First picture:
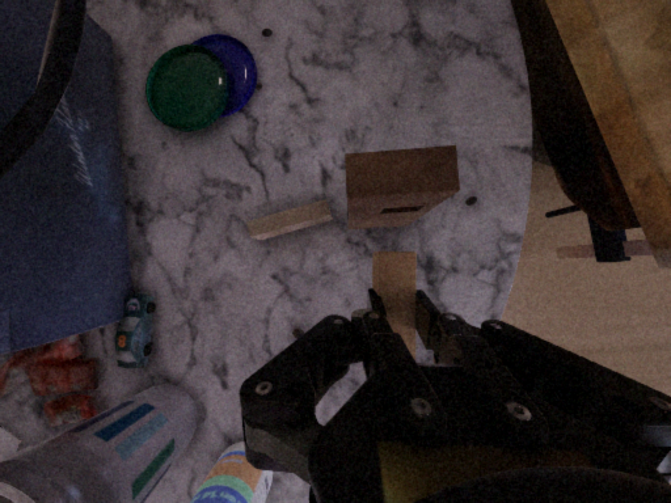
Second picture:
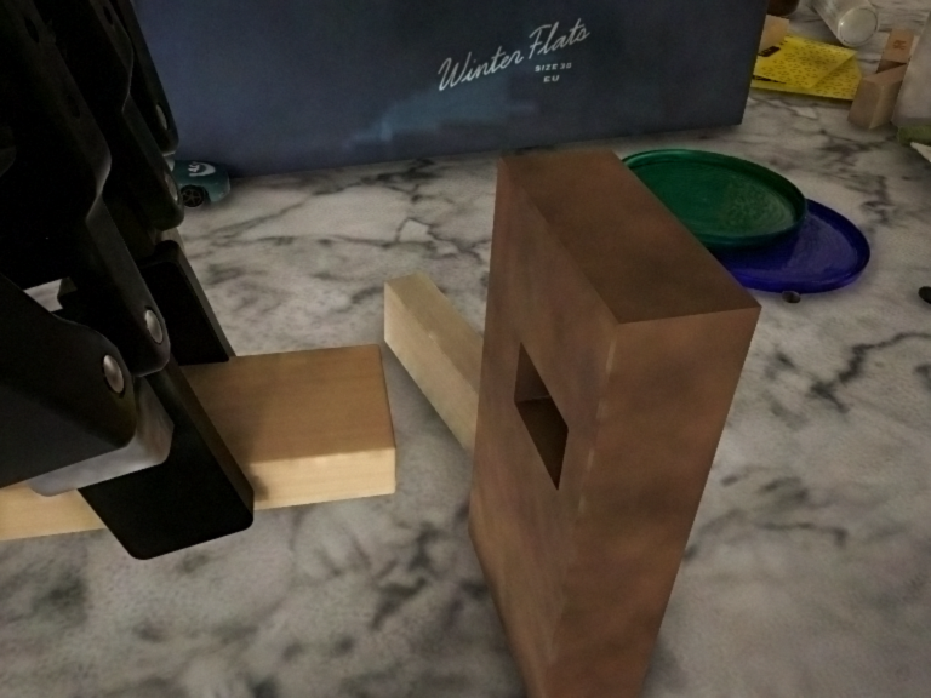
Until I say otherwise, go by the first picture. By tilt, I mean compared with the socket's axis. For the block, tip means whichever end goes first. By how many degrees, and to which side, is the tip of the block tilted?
4° to the right
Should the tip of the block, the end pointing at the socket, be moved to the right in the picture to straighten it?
No
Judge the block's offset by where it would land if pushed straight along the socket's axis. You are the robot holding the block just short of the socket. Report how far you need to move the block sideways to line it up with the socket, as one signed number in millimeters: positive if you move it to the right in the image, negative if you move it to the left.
+6.7 mm
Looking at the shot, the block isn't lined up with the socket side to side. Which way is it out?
Left
